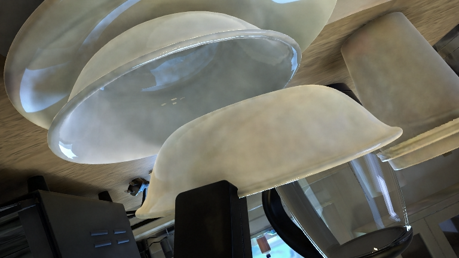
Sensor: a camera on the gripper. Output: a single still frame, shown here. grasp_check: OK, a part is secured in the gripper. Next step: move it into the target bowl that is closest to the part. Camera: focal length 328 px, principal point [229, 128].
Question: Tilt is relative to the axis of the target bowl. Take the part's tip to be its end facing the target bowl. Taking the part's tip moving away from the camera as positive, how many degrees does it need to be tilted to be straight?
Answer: 10°
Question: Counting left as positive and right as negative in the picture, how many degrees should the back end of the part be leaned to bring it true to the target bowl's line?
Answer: -5°
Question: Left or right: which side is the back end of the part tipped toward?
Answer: Left
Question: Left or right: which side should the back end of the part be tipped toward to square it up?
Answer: Right
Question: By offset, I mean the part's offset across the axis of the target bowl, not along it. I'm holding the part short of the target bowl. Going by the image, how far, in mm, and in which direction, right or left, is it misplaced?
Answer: 29.1 mm, right
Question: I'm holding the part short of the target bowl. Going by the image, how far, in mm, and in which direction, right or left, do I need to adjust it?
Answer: 29.1 mm, left
